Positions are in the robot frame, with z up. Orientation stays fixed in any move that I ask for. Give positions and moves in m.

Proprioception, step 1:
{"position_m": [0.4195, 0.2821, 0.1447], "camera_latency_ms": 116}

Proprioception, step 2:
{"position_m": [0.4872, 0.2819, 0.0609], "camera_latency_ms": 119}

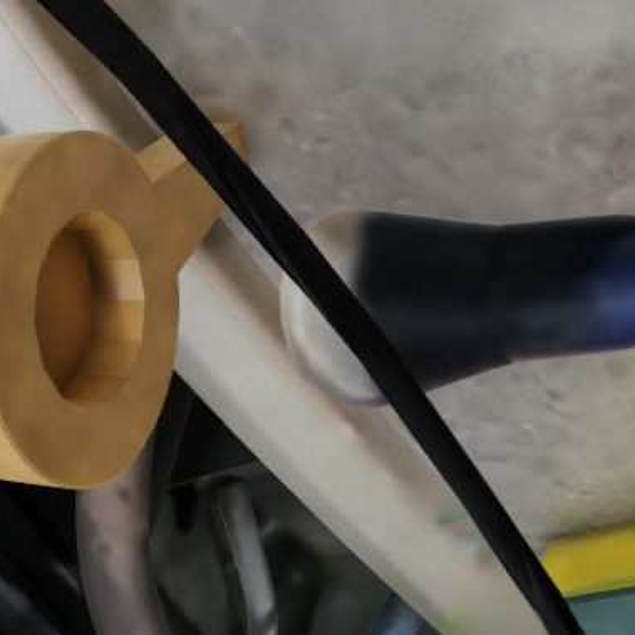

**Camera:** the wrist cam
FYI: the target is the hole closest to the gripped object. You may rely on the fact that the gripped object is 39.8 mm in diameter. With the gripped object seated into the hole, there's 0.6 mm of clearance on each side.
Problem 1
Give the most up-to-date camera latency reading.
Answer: 119 ms
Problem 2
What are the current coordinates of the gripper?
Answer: [0.4872, 0.2819, 0.0609]
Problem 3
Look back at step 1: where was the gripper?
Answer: [0.4195, 0.2821, 0.1447]
